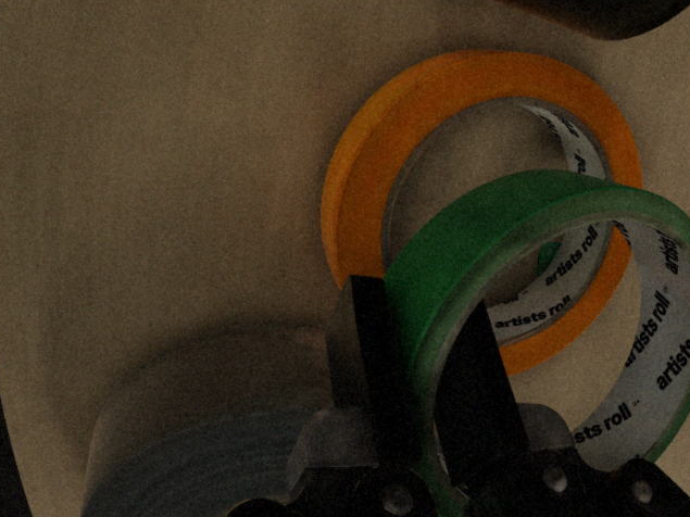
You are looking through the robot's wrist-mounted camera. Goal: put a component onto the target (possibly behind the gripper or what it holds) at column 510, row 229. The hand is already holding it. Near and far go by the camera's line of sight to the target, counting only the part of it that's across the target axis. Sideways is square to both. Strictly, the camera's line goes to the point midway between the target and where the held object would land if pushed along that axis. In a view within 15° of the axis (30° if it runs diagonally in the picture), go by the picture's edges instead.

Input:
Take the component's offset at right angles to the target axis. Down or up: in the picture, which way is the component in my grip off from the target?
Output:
down
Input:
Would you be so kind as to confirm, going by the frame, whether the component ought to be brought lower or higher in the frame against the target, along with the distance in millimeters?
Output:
Higher, 22 mm
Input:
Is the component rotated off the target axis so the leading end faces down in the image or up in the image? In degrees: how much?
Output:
down, 3.4 degrees
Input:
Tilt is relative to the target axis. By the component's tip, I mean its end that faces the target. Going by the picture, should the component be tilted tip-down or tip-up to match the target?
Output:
tip-up
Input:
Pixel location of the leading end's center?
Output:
[530, 341]
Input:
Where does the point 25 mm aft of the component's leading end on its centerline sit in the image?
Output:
[588, 383]
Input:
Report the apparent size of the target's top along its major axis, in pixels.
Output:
342 px
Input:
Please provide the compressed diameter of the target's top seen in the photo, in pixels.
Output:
292 px
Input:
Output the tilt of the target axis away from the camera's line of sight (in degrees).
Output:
33.8 degrees
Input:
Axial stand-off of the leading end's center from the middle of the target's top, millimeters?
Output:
33 mm
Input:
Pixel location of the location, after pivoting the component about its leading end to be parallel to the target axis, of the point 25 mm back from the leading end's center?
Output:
[585, 388]
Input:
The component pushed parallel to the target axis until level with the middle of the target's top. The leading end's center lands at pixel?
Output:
[475, 292]
